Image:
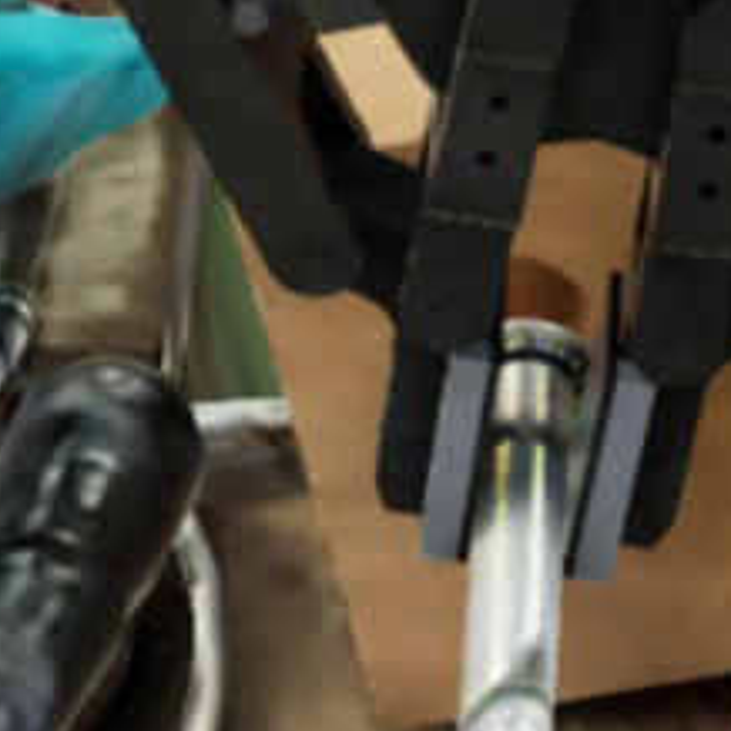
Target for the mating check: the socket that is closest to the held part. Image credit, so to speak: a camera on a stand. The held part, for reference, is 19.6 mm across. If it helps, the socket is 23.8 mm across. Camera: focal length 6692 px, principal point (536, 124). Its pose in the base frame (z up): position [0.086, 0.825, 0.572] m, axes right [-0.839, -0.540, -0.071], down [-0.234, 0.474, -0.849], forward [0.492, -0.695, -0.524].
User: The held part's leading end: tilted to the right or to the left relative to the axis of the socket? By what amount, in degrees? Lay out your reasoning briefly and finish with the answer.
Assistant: Leading end at (528, 369)
50 mm back along its center line: (511, 627)
If it were straight, that would be at (523, 584)
The difference has a component of 10.7 px to the left
At about 7.72 px/mm, that's 10.7 / 7.72 = 1.4 mm
Its back end leans asin(1.4 / 50) = 2° that way, so its leading end points to the right
So: Right, 2°

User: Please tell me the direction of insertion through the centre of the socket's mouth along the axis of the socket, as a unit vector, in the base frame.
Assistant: [0.53, -0.85, 0.00]

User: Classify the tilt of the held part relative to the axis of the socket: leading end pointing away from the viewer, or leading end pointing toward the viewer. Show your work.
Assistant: Leading end at (528, 369)
50 mm back along its center line: (511, 627)
If it were straight, that would be at (523, 584)
The difference has a component of 45.1 px away from the viewer
At about 6.27 px/mm, that's 45.1 / 6.27 = 7.2 mm
Its back end leans asin(7.2 / 50) = 8° that way, so its leading end points toward the viewer
So: Toward

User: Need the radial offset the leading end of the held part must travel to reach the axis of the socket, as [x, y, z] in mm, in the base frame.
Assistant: [2.6, 1.7, 0.2]

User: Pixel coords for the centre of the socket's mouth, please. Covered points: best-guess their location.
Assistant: (507, 328)

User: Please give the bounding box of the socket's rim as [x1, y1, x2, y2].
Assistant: [421, 254, 593, 400]

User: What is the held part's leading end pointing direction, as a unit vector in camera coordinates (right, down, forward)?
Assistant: [0.04, -0.64, 0.77]

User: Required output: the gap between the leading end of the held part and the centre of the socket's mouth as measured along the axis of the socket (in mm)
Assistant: 10.0 mm

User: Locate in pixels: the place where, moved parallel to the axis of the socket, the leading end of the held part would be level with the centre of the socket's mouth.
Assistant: (529, 328)
